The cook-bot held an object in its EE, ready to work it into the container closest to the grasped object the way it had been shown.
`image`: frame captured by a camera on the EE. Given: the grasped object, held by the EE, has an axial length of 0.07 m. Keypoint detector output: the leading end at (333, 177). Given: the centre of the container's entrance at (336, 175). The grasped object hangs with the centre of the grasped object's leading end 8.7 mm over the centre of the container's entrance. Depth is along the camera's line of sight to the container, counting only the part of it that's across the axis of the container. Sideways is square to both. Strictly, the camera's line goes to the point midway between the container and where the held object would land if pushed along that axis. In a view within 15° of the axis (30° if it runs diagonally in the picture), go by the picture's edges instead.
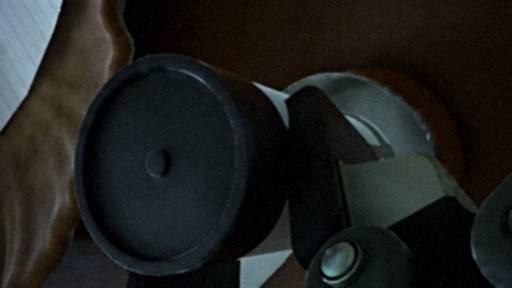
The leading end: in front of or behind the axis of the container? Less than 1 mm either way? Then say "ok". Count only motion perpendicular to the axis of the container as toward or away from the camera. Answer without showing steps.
In front
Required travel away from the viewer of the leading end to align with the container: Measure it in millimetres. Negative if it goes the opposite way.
3.6
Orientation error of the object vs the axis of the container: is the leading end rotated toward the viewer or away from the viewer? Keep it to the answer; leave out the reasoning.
Away
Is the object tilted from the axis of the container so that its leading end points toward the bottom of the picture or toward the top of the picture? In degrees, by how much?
12° down
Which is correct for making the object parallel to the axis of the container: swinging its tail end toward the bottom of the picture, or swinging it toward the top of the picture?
Down
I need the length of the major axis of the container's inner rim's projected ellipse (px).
200
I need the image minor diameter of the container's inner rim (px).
176
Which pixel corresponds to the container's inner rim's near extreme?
(422, 128)
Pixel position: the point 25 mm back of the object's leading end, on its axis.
(290, 174)
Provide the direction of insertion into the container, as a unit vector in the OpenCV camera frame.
[0.53, -0.18, 0.83]
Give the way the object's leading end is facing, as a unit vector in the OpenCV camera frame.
[0.49, 0.08, 0.87]
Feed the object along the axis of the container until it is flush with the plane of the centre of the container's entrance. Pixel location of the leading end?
(347, 170)
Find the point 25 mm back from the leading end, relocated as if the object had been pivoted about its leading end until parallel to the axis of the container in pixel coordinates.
(284, 204)
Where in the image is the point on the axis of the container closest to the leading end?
(322, 182)
